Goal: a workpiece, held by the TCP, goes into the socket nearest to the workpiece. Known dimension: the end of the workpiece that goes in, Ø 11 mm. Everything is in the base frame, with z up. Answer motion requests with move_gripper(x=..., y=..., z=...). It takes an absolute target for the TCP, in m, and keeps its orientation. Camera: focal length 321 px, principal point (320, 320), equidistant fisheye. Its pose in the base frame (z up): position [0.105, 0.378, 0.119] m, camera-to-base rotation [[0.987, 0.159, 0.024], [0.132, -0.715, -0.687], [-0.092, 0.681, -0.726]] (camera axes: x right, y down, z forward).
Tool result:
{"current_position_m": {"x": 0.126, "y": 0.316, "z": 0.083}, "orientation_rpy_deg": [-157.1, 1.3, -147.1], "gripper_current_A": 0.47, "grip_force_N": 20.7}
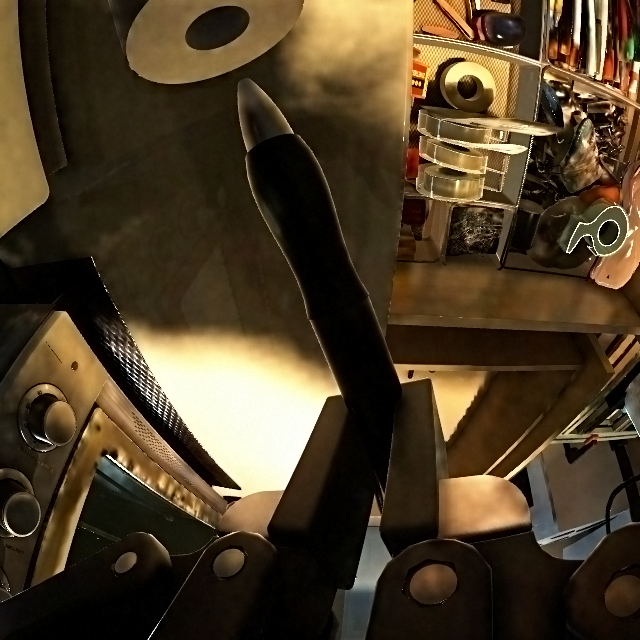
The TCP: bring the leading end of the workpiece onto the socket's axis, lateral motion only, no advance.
move_gripper(x=0.126, y=0.317, z=0.085)
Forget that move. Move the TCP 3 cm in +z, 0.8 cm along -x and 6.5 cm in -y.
move_gripper(x=0.118, y=0.251, z=0.113)
